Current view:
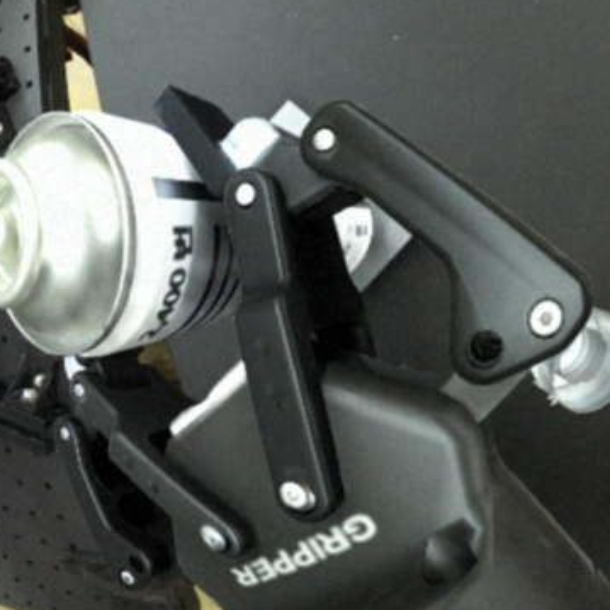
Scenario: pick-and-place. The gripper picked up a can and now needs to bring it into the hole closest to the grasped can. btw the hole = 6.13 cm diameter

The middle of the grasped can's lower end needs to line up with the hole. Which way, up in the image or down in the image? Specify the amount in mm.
0 mm
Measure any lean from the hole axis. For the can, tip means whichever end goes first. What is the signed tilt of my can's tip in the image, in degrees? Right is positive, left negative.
20°
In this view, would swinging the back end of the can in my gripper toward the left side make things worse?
Yes
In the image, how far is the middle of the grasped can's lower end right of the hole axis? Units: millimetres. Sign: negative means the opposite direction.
0
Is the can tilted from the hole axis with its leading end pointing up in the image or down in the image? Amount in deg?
1 degree up
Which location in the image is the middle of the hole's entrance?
[320, 226]
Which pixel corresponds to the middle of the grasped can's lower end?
[320, 226]
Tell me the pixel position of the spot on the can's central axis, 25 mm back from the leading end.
[301, 227]
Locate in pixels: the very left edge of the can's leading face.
[272, 226]
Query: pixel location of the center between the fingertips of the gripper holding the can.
[113, 183]
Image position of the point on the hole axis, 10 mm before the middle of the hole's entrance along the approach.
[319, 226]
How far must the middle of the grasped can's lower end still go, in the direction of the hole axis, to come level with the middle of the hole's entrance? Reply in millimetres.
Hard to tell from nearly end-on: about 0 to 24 mm. A look from the side would settle it.
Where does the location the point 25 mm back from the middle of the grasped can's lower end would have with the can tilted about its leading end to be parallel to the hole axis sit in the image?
[318, 226]
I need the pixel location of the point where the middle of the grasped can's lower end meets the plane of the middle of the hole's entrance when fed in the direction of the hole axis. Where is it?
[320, 226]
